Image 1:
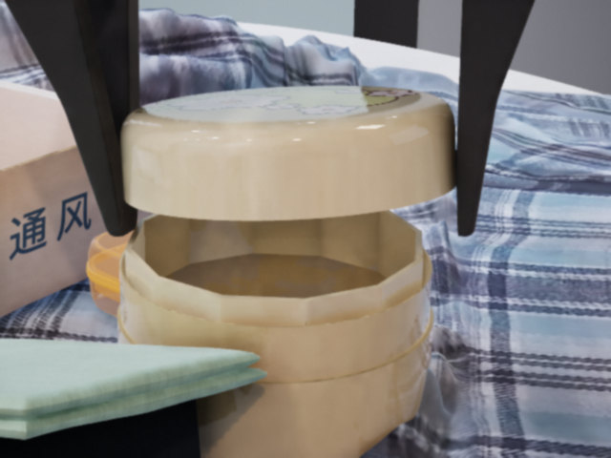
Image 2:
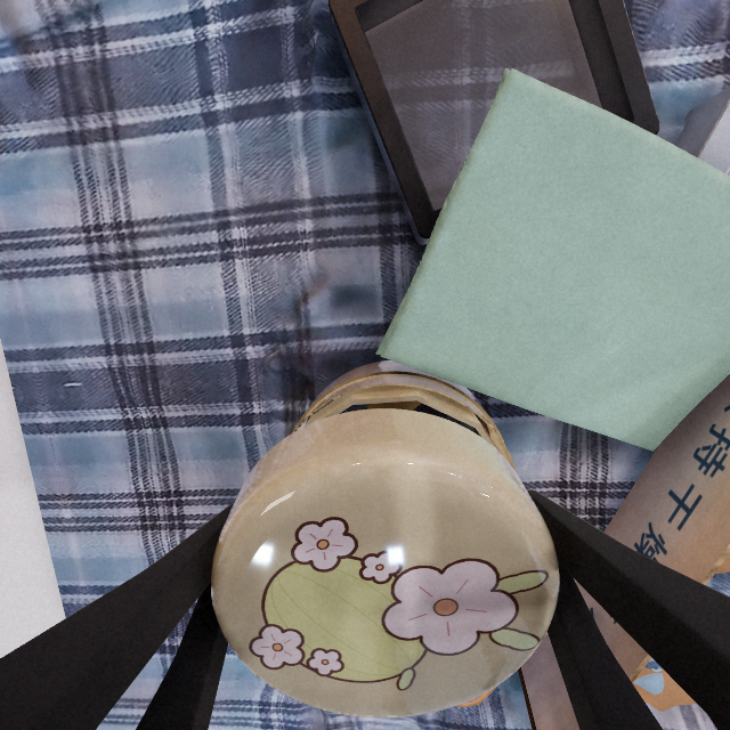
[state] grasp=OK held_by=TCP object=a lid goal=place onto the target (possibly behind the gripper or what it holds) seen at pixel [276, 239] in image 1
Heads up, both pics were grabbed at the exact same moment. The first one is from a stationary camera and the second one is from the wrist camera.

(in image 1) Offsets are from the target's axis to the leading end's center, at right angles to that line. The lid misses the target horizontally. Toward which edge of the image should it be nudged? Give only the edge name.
left

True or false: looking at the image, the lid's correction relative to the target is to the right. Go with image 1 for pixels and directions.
False

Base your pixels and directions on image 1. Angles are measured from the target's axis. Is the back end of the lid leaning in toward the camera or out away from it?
away

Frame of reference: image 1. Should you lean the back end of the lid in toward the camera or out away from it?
toward

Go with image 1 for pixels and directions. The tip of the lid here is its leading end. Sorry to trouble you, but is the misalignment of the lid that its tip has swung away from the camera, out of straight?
No

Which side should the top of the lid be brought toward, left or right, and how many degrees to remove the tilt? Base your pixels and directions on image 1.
Right, 3.3°
